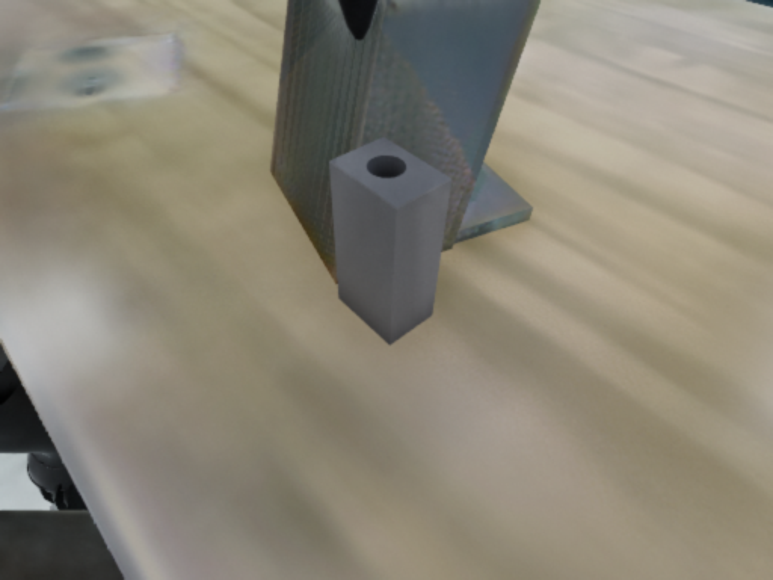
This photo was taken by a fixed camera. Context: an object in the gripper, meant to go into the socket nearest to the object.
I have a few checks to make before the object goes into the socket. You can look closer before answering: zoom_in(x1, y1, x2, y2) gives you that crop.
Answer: zoom_in(240, 0, 530, 290)
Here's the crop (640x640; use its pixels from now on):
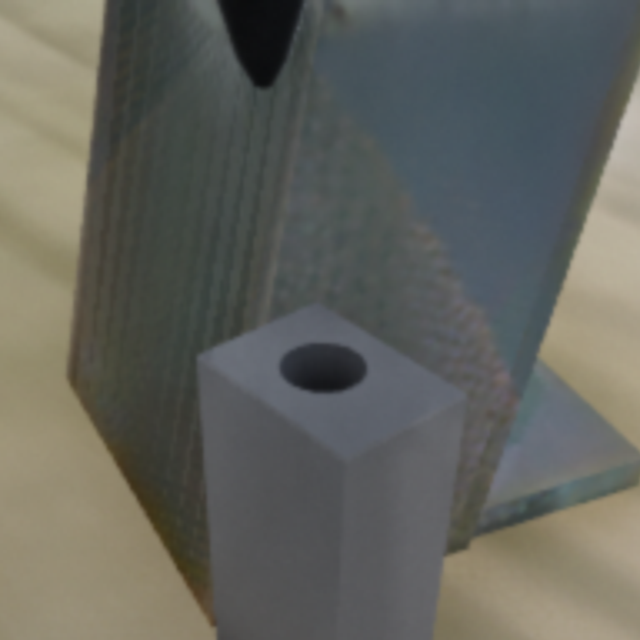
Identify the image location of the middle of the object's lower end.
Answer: (263, 84)
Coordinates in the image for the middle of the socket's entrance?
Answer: (323, 367)
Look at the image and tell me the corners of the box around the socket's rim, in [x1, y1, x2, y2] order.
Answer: [279, 343, 367, 392]
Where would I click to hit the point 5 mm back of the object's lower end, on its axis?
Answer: (262, 34)
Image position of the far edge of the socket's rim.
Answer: (322, 342)
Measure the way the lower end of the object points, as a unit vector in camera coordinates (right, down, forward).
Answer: [-0.02, 0.67, 0.74]
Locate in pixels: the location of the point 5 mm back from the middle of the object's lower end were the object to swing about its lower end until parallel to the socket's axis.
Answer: (262, 34)
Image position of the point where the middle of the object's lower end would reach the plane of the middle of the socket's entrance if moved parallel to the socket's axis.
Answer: (267, 354)
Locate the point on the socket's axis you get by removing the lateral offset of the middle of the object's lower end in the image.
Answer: (331, 95)
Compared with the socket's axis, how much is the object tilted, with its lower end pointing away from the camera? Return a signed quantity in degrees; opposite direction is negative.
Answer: +1
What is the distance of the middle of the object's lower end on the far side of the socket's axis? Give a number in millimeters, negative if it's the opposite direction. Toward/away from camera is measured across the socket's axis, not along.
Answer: +2.9
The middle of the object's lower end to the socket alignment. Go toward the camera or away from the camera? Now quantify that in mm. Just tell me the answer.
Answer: Toward, 2.9 mm
